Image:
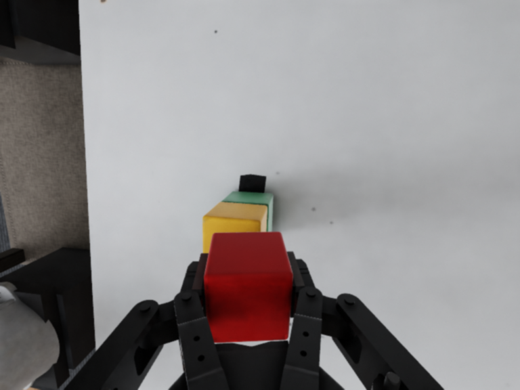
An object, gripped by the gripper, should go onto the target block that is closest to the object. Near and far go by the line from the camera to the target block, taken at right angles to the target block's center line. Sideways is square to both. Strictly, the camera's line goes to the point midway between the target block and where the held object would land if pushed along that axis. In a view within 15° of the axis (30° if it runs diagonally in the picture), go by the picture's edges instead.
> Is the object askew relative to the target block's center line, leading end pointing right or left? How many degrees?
left, 14.1 degrees

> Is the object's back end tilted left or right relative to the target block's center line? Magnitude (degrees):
right, 14.1 degrees

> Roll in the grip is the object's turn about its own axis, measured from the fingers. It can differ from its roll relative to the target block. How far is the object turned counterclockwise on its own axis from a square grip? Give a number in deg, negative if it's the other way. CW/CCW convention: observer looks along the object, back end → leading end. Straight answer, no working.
0.2

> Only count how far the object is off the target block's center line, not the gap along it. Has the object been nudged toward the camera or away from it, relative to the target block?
Toward it

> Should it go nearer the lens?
No

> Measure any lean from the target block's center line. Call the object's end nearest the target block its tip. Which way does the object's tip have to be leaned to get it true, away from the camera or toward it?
Away

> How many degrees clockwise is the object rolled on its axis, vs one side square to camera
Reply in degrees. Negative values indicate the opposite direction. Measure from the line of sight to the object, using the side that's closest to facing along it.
1.6
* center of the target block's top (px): (230, 246)
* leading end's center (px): (247, 260)
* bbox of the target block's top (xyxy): [201, 216, 260, 276]
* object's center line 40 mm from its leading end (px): (248, 301)
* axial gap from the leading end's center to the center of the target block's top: 22.7 mm
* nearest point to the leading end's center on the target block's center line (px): (222, 259)
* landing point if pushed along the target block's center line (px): (252, 247)
